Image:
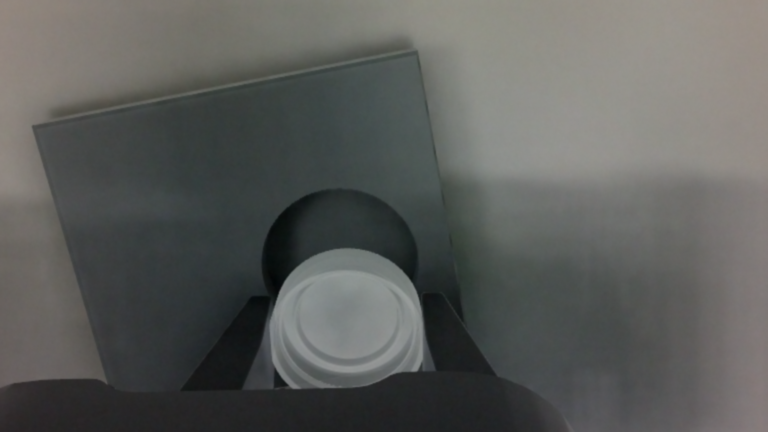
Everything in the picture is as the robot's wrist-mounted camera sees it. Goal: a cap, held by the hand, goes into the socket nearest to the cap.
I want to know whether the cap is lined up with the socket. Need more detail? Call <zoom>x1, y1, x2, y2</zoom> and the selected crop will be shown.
<zoom>180, 52, 560, 432</zoom>
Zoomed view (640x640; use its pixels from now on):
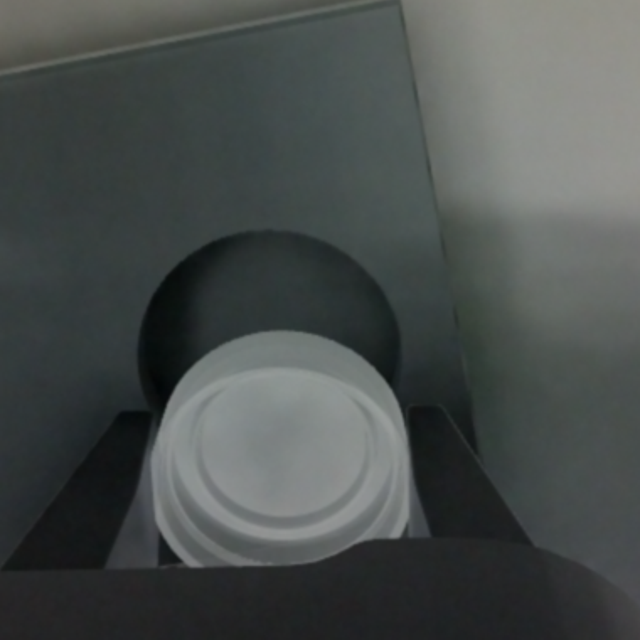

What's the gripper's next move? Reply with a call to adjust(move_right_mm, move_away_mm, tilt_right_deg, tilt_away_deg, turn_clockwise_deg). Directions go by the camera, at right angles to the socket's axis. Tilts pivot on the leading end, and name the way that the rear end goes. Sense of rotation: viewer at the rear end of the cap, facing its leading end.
adjust(-2.6, -8.8, 0, -8, 0)
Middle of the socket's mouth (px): (269, 359)
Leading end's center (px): (284, 439)
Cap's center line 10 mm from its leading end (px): (281, 480)
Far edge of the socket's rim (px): (259, 482)
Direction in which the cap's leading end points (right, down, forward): [-0.01, -0.37, 0.93]
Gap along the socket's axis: 4 mm
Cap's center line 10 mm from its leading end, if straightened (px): (281, 470)
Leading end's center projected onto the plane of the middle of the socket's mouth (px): (284, 428)
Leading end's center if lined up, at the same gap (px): (268, 368)
